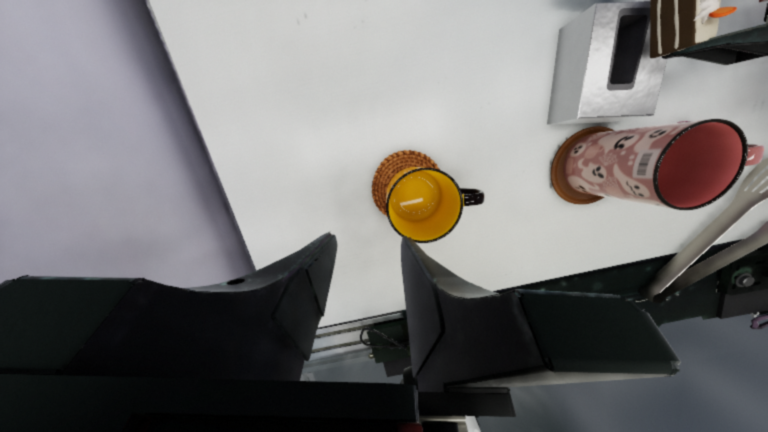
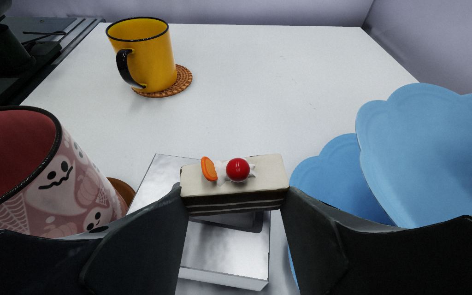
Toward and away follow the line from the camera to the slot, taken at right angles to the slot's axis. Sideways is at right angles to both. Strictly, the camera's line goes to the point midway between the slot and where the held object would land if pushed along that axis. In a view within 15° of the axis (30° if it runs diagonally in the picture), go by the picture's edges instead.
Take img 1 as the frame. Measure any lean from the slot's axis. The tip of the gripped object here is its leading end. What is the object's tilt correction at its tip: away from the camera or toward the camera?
The tip needs 4° away from the camera.
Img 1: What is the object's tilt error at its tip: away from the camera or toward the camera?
The tip is off by 4° toward the camera.
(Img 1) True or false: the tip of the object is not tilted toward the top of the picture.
False
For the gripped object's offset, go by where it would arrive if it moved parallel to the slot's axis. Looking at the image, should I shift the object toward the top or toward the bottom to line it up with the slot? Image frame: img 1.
Shift it toward the bottom of the image.
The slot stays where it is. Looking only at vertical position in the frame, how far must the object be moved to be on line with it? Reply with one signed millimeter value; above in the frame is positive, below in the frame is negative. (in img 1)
-13 mm
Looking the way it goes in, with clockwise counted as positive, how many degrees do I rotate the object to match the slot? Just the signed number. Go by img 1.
+14
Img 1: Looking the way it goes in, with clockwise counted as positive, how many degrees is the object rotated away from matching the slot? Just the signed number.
-14
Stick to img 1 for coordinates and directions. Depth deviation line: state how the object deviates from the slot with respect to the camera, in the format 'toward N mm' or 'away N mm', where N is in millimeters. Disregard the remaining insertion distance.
away 9 mm
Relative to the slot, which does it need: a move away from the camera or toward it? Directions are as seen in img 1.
toward
